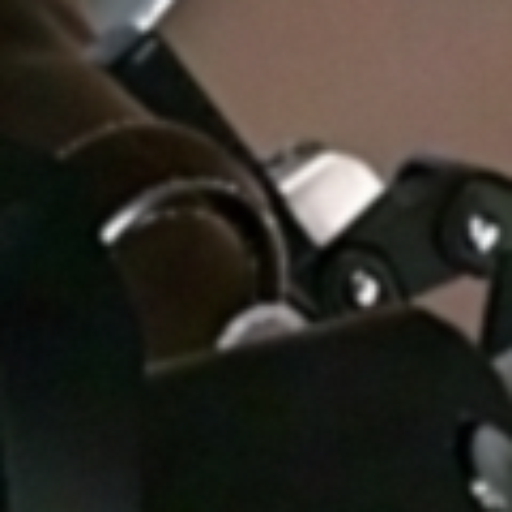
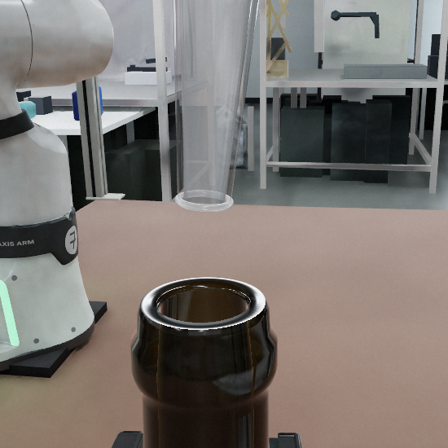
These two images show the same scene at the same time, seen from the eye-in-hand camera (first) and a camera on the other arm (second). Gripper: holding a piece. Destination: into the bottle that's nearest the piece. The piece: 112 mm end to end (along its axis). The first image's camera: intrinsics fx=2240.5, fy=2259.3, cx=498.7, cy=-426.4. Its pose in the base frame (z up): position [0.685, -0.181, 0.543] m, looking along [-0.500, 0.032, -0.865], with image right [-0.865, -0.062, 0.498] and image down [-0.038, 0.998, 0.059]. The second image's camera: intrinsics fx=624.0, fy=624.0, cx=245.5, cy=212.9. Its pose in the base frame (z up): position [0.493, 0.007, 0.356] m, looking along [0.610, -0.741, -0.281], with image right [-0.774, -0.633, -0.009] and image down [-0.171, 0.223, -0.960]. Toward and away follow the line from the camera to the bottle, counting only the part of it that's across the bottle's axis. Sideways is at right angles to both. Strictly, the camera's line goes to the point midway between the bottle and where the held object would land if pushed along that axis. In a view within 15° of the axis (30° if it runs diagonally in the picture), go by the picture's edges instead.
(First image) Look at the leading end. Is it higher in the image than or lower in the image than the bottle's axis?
Higher

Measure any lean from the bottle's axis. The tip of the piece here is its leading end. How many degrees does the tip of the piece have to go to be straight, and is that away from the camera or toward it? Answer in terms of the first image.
2°, away from the camera

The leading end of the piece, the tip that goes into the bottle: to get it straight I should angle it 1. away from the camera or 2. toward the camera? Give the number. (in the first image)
1

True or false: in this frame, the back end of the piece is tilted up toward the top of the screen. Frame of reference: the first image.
True
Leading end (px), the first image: (260,359)
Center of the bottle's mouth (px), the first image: (178,295)
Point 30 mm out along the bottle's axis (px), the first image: (283,390)
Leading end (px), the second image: (204,204)
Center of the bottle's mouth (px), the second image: (203,301)
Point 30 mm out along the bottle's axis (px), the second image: (199,168)
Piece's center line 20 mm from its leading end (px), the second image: (209,109)
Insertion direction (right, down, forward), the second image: [0.01, 0.96, 0.28]
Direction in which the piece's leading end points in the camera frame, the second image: [-0.07, 0.95, 0.30]
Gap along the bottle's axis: 22 mm
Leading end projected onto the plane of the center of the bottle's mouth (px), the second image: (206,301)
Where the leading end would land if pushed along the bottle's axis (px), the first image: (183,291)

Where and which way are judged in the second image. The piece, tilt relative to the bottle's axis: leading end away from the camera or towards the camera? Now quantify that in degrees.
2 deg away

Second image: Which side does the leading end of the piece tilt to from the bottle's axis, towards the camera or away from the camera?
Away
